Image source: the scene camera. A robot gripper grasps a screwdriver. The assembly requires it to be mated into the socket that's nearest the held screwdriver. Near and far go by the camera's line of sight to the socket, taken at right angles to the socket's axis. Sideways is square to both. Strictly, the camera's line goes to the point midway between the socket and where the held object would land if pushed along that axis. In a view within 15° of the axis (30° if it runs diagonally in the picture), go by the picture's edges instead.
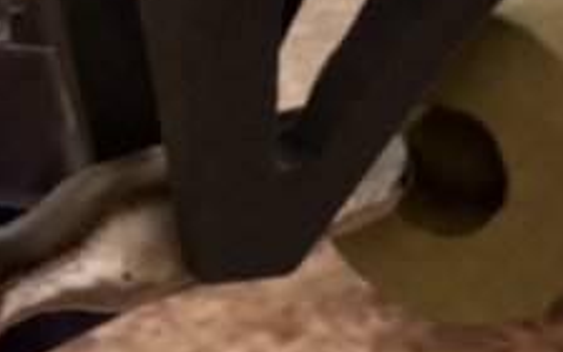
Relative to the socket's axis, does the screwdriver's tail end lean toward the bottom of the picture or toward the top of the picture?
Up
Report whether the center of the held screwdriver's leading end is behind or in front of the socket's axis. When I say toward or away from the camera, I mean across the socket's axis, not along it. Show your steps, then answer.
Leading end at (378, 150), socket at (437, 173)
Gap along the axis ≈ 4.7 mm
Pushed straight in, it lands at (395, 141)
Its miss has a component of 20.5 px away from the viewer
Scale that way ≈ 6.18 px/mm
Offset = 20.5 / 6.18 = 3.3 mm
Answer: Behind
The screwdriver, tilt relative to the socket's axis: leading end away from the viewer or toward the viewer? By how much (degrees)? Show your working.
Leading end at (378, 150)
50 mm back along its center line: (58, 260)
If it were straight, that would be at (125, 286)
The difference has a component of 56.5 px away from the viewer
At about 5.57 px/mm, that's 56.5 / 5.57 = 10.1 mm
Its tail end leans asin(10.1 / 50) = 12° that way, so its leading end points toward the viewer
Answer: 12° toward
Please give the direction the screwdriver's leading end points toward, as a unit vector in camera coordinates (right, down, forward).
[0.82, -0.29, 0.49]
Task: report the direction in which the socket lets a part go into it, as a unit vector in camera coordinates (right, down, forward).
[0.66, -0.34, 0.67]
